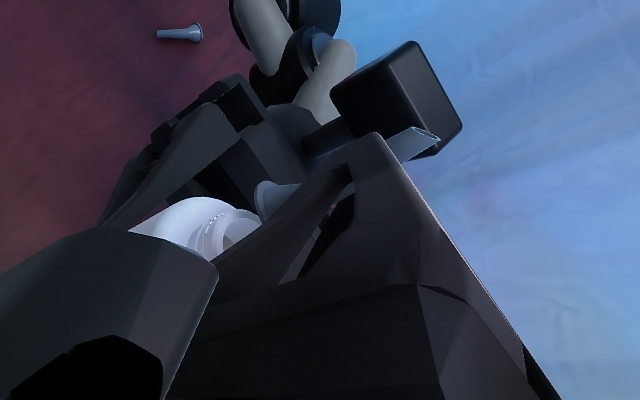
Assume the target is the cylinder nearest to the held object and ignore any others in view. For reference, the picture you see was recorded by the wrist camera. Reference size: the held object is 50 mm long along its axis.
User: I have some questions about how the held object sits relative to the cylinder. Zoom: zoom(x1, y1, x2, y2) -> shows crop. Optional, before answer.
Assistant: zoom(190, 10, 580, 400)
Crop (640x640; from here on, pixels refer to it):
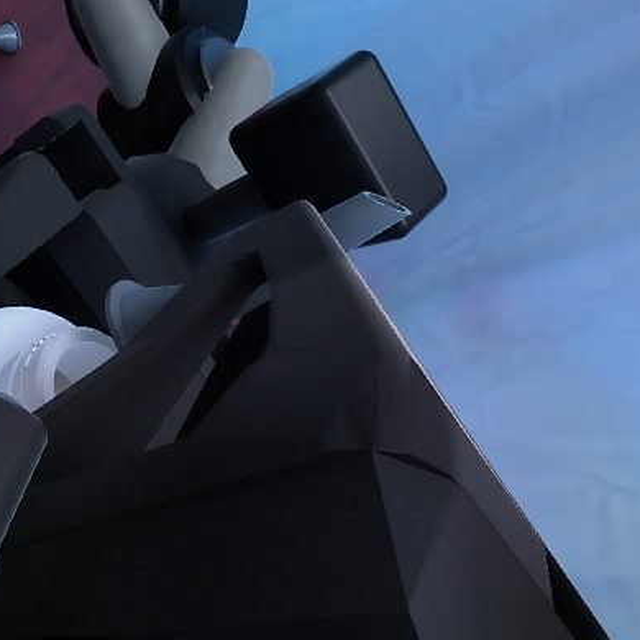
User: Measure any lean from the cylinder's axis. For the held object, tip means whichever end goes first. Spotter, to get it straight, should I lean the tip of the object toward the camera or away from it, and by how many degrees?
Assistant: Away from the camera, 14°
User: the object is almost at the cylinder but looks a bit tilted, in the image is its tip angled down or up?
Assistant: its tip is angled down.
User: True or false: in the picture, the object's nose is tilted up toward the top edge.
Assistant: False
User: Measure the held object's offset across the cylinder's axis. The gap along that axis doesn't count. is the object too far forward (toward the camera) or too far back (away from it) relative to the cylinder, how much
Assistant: too far back, 7.9 mm
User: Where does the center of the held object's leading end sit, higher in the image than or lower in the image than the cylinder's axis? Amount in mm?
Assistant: Higher, 5.3 mm
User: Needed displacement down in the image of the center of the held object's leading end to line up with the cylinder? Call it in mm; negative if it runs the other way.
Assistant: +5.3
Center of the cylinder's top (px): (97,392)
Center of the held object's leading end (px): (147,339)
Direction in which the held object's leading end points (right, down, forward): [-0.81, 0.46, 0.36]
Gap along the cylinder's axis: 8.5 mm
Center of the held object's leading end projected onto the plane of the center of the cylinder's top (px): (115,353)
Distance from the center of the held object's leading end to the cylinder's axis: 9.5 mm
